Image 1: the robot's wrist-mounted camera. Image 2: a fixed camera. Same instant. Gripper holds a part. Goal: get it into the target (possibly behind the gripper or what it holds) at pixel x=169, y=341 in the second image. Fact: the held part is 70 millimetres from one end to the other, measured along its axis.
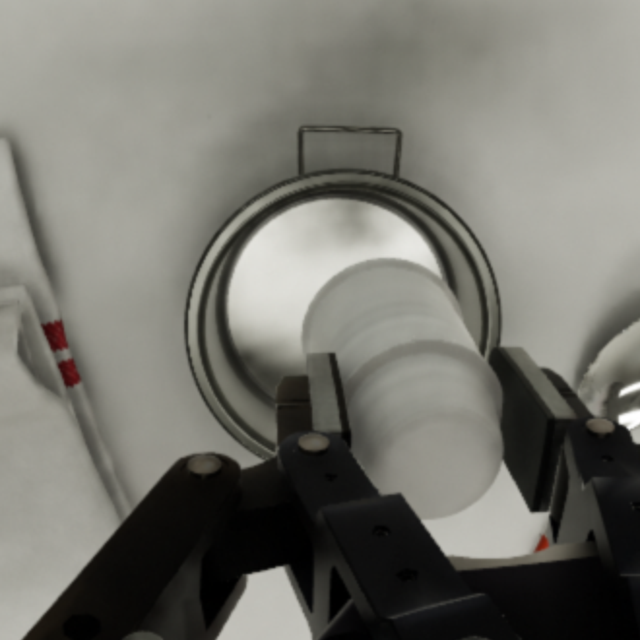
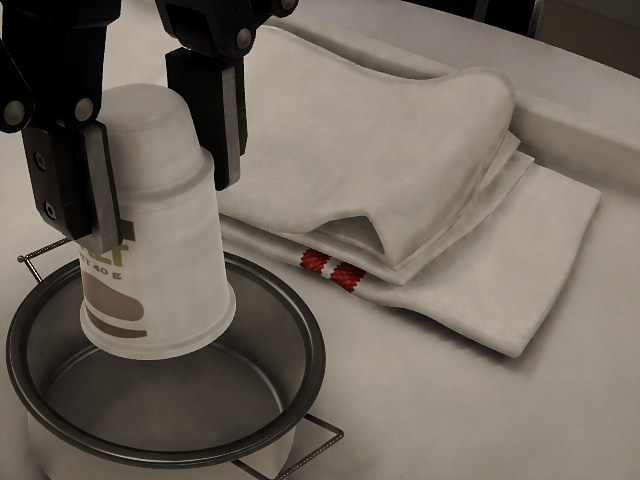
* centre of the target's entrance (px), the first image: (346, 331)
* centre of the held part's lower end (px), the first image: (382, 335)
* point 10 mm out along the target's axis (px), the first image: (349, 339)
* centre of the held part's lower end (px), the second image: (158, 311)
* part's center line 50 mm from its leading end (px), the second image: (140, 165)
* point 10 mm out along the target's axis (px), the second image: (170, 318)
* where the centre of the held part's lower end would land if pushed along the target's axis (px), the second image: (155, 359)
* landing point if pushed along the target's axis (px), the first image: (374, 320)
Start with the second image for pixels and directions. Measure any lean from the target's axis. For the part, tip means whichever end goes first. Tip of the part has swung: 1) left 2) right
2
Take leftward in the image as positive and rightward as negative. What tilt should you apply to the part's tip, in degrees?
9°
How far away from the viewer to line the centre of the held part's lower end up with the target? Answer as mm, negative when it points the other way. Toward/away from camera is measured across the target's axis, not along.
8.4
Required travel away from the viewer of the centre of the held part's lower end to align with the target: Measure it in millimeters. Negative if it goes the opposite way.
8.4
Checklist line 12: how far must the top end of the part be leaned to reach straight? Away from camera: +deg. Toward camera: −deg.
-5°
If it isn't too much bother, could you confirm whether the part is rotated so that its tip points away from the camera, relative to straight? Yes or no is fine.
No
